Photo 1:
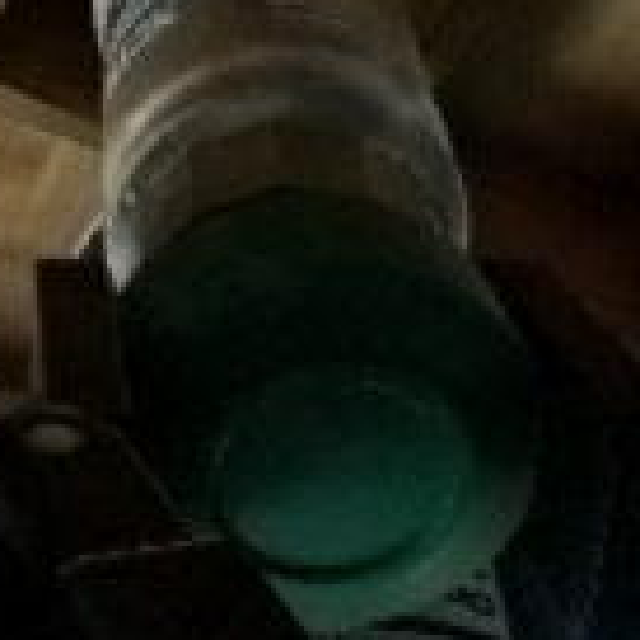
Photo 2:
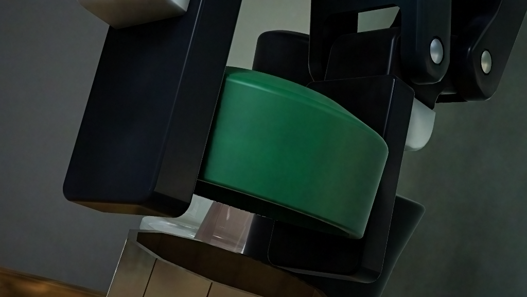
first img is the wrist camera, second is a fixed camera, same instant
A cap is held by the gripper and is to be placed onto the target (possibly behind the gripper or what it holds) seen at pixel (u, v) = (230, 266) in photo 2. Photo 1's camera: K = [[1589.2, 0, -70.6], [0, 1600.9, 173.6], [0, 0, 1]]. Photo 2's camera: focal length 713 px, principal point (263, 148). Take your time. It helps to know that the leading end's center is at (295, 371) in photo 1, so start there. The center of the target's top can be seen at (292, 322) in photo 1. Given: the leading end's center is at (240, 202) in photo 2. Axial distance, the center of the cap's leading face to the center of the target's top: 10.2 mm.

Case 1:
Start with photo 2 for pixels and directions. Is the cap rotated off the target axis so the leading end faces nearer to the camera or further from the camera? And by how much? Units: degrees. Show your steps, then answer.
If it were straight, the cap would be seen about 86° from end-on
It's seen about 94° from end-on
Its rear end leans 94 - 86 = 8° further from the camera, so its leading end points nearer to the camera
Answer: nearer, 8°

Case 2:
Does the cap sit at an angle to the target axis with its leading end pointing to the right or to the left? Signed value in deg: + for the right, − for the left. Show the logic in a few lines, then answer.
Leading end at (240, 202)
10 mm back along its center line: (259, 144)
If it were straight, that would be at (260, 144)
The difference has a component of 1.9 px to the left
At about 6.11 px/mm, that's 1.9 / 6.11 = 0.3 mm
Its rear end leans asin(0.3 / 10) = 2° that way, so its leading end points to the right
Answer: 2
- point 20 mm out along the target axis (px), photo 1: (309, 452)
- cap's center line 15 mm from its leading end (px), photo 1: (323, 460)
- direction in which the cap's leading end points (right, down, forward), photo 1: [0.03, -0.44, 0.90]
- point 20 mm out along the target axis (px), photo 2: (271, 149)
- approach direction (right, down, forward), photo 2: [-0.33, 0.94, 0.00]
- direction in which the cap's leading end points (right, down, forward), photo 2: [-0.30, 0.94, -0.15]
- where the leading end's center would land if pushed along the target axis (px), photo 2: (220, 261)
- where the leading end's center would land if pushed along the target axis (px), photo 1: (287, 308)

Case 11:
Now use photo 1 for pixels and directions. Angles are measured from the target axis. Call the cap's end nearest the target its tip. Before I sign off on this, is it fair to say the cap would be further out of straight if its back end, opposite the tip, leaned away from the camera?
No

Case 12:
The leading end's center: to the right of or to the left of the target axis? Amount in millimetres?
left, 0.3 mm
